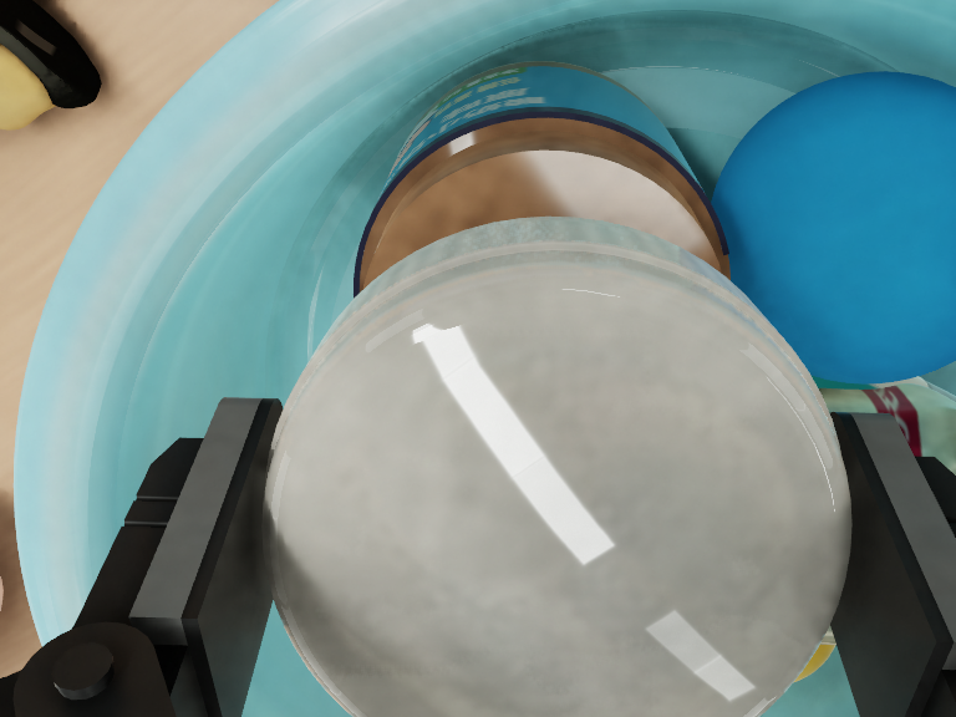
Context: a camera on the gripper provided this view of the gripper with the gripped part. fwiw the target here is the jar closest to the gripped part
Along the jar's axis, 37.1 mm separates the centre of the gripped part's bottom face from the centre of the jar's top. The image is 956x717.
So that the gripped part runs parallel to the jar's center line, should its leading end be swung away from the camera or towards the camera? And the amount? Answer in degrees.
7 deg towards
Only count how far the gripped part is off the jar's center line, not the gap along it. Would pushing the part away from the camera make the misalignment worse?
Yes
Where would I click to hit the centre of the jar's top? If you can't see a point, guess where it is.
(542,332)
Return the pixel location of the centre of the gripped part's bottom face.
(547,471)
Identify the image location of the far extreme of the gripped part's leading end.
(557,685)
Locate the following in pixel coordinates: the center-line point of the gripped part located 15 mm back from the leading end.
(551,525)
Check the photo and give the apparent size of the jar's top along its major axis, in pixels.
369
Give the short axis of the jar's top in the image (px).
333
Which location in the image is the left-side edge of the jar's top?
(359,340)
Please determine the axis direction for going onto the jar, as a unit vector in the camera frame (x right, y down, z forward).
[0.04, -0.45, 0.89]
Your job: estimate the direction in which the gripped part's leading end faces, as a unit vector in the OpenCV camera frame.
[0.03, -0.33, 0.94]
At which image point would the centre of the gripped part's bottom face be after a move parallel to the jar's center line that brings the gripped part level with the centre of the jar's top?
(541,351)
